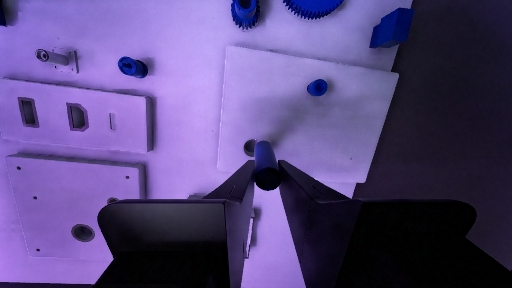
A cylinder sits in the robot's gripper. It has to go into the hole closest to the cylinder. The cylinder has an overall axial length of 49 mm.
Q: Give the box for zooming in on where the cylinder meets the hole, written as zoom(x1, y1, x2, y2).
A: zoom(190, 80, 290, 180)
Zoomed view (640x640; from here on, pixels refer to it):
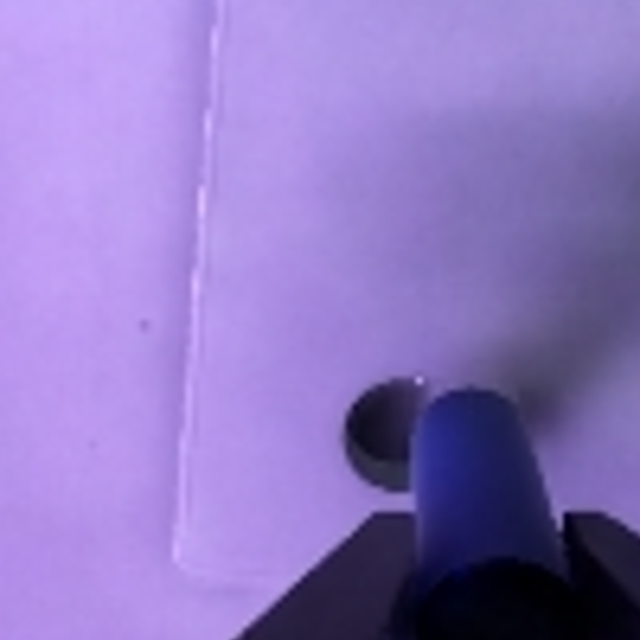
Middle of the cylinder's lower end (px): [470, 441]
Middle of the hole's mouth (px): [402, 436]
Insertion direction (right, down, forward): [-0.07, -0.25, 0.97]
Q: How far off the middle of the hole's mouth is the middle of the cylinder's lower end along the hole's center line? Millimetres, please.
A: Unclear at this size: about 0 to 16 mm. A closer look would help.
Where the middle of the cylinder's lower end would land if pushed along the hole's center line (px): [464, 424]
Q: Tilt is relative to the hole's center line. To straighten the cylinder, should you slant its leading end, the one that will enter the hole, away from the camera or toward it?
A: away
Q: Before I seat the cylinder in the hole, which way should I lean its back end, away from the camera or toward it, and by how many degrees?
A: Toward the camera, by 4 degrees.
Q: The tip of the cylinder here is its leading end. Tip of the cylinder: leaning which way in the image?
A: Right
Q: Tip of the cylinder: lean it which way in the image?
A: Left
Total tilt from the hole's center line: 6°
